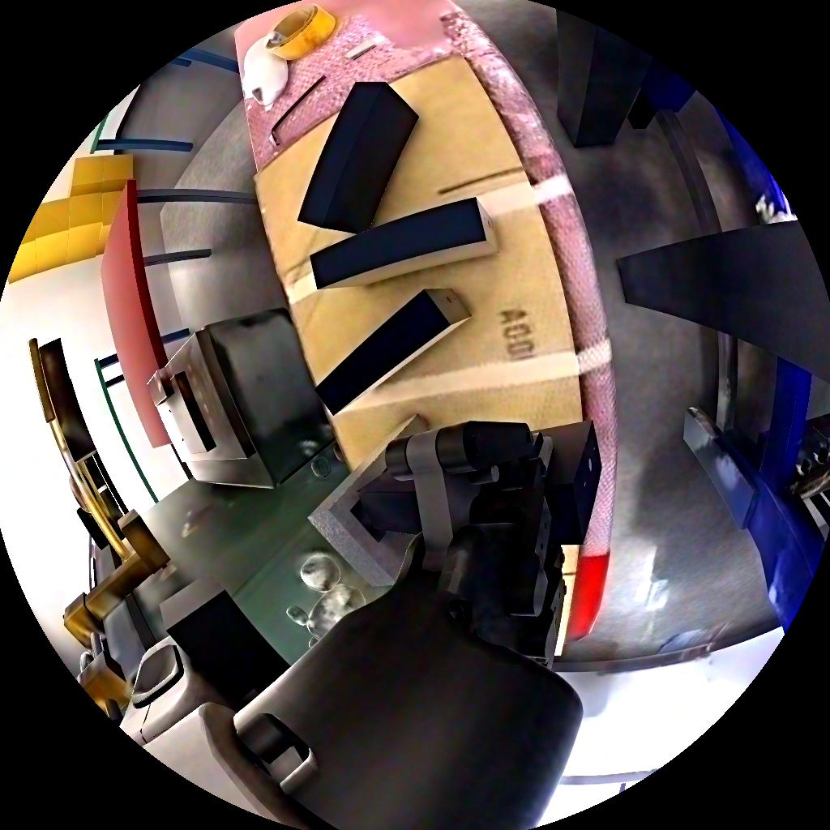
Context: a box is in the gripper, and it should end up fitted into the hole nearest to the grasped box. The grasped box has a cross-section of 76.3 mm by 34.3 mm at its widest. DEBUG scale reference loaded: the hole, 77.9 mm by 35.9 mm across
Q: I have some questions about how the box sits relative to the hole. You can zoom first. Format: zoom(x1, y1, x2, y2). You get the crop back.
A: zoom(300, 280, 660, 640)
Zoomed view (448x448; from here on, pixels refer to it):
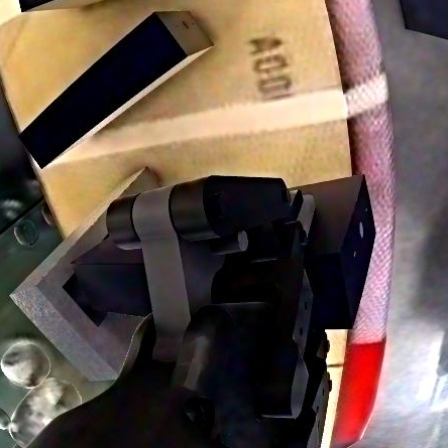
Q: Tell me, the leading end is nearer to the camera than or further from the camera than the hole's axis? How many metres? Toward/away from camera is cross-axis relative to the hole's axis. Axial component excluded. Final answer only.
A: Further, 0.0014 m
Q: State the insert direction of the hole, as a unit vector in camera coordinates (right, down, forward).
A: [-0.71, 0.44, 0.55]
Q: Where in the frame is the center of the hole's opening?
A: (108, 271)
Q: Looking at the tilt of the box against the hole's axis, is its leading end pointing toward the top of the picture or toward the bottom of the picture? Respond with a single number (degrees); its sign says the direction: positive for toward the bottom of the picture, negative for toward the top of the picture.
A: -15
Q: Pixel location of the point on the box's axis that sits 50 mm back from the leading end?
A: (178, 255)
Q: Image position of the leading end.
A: (121, 257)
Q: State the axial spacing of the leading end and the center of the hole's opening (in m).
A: 0.0150 m
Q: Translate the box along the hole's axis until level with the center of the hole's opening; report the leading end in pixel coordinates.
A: (106, 263)
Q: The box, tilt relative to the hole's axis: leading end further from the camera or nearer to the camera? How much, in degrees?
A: Further, 8°
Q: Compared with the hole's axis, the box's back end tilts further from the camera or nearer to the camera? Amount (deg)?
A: Nearer, 8°
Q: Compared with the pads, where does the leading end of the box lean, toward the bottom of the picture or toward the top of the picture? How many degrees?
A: 0°
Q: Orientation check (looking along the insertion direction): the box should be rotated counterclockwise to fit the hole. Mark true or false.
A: True
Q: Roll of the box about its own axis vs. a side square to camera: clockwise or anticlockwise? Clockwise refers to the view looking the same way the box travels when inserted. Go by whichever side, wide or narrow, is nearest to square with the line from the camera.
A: Anticlockwise
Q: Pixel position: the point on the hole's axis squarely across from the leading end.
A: (123, 265)
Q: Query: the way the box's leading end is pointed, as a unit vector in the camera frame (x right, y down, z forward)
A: [-0.71, 0.19, 0.68]
